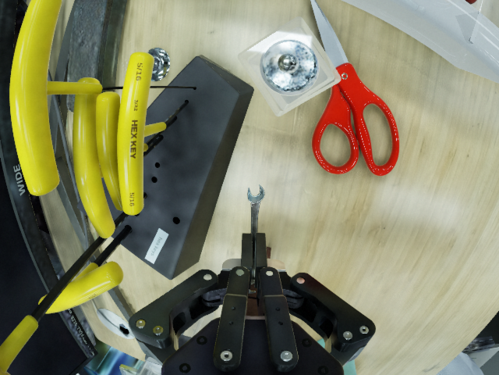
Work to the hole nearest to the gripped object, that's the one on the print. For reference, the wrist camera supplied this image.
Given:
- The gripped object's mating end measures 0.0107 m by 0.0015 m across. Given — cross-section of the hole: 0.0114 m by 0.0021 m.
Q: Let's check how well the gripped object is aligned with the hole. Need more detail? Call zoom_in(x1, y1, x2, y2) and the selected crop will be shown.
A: zoom_in(210, 240, 310, 340)
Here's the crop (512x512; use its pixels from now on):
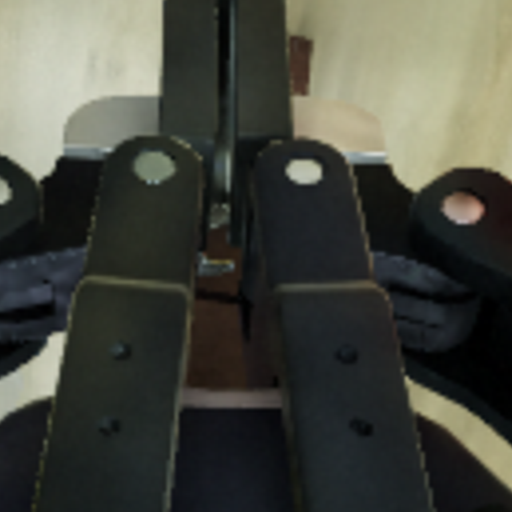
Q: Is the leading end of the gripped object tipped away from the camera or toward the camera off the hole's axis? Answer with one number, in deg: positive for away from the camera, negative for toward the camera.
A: -14
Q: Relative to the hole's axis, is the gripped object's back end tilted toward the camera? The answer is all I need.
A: No
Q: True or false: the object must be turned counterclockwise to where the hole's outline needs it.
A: False
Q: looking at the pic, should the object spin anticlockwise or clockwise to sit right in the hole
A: clockwise
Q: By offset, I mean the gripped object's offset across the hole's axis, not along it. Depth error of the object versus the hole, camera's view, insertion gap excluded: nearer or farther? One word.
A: farther
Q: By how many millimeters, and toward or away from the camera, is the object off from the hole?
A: 4.0 mm away from the camera.
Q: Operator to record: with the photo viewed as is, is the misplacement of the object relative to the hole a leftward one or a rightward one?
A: Leftward
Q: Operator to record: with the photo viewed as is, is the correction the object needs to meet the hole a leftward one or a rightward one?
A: Rightward
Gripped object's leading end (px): [207, 275]
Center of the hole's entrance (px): [225, 298]
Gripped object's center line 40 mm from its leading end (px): [221, 50]
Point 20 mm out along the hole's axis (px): [231, 211]
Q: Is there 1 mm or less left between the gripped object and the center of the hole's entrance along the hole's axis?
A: Yes
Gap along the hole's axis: 0.8 mm
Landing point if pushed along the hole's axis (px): [207, 278]
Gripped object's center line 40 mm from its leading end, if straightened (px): [219, 86]
